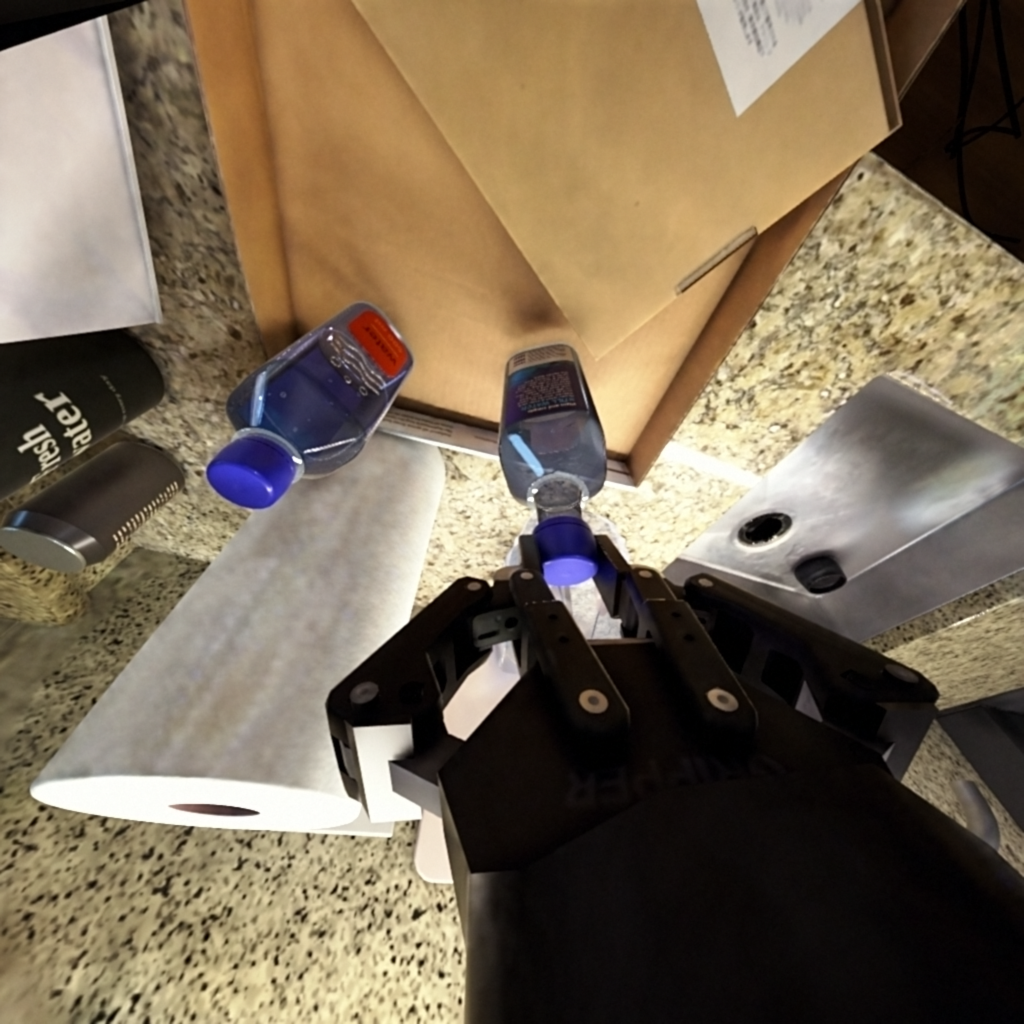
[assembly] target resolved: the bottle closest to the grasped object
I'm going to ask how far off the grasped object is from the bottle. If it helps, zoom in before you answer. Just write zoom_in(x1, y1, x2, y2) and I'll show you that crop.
zoom_in(510, 480, 610, 580)
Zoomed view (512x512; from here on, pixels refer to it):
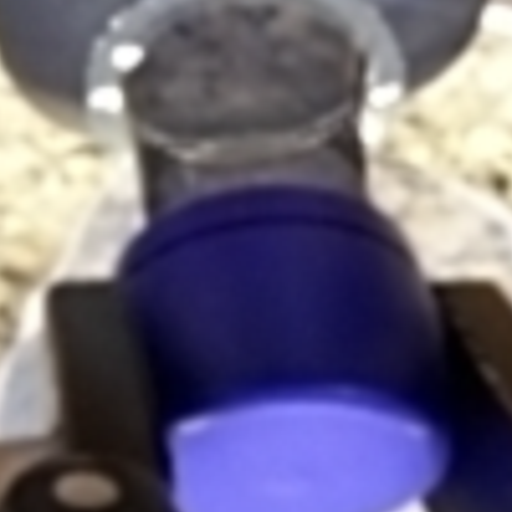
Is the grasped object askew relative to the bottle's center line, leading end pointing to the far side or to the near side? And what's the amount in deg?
9° to the near side
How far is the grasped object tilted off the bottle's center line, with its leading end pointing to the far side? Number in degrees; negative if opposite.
-9
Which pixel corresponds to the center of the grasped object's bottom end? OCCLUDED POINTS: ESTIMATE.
(261, 273)
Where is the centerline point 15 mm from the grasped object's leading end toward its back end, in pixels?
(278, 410)
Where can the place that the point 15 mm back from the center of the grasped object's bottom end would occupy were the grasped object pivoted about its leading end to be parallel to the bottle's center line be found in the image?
(275, 396)
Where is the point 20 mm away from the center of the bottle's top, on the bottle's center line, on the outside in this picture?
(275, 380)
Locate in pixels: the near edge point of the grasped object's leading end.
(250, 179)
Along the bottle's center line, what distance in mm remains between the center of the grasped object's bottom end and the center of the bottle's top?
6.9 mm
